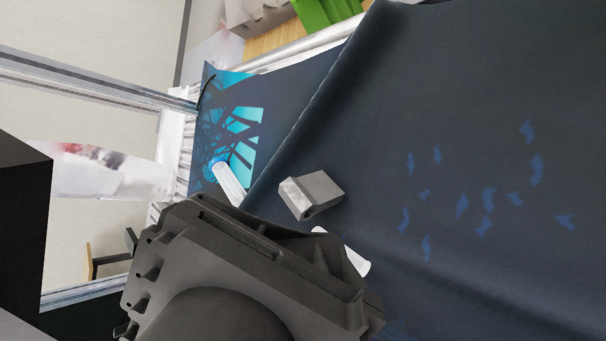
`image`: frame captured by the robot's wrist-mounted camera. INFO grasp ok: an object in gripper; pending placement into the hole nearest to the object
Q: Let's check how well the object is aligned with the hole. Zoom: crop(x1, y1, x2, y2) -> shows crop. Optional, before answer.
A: crop(270, 180, 370, 280)
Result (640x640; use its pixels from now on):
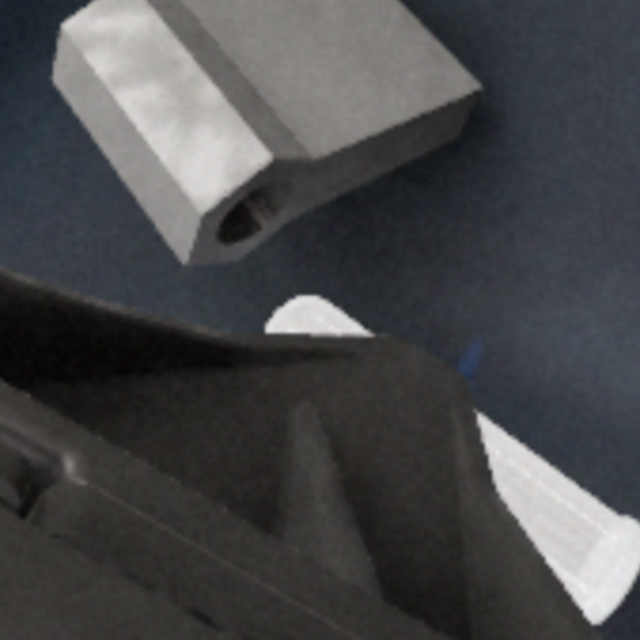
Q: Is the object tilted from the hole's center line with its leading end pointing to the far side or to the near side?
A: Near side
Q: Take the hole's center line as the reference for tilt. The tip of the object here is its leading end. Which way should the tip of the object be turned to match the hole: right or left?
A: Right
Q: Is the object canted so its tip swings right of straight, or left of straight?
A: Left
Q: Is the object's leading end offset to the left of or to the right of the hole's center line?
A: Left
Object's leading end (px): [272, 317]
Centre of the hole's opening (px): [254, 213]
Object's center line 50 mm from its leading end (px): [590, 556]
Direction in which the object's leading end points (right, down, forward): [-0.81, -0.54, 0.23]
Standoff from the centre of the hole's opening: 14 mm
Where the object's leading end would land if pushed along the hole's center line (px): [216, 242]
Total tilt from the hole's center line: 24°
